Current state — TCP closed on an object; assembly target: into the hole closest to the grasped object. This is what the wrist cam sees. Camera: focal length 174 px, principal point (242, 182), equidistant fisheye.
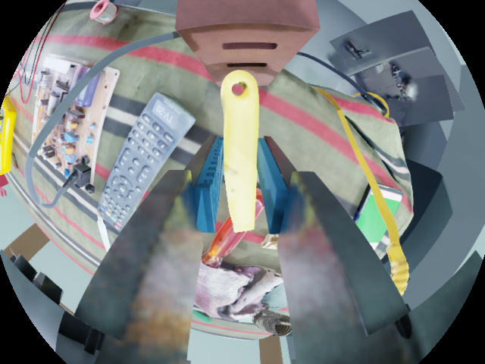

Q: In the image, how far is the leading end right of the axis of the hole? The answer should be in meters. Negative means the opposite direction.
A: -0.004

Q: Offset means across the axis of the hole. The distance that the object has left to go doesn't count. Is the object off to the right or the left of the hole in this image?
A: The left

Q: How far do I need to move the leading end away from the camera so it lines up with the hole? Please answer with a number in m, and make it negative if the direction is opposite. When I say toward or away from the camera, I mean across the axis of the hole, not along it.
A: 0.008

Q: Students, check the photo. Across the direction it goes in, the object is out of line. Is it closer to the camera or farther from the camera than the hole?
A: Closer

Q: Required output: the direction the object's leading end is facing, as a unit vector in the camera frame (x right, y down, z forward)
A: [-0.02, -0.93, -0.37]

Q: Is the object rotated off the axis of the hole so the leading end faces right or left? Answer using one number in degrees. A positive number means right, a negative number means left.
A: 0.8

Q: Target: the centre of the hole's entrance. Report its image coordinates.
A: (247, 64)

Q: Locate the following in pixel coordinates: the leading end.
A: (240, 70)

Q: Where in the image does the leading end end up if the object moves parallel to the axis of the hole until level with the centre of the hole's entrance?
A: (239, 60)

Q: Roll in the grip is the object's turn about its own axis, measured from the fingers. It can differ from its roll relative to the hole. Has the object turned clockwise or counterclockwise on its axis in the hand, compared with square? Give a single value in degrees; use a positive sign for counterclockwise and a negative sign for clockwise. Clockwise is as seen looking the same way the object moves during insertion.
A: -21.1

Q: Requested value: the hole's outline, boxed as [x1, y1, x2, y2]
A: [226, 62, 267, 67]

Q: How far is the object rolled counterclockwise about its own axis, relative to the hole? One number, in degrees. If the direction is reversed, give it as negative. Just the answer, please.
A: -21.7

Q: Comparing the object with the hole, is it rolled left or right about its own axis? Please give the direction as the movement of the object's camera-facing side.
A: right

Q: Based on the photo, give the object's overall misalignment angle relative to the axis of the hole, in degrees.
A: 1.1°
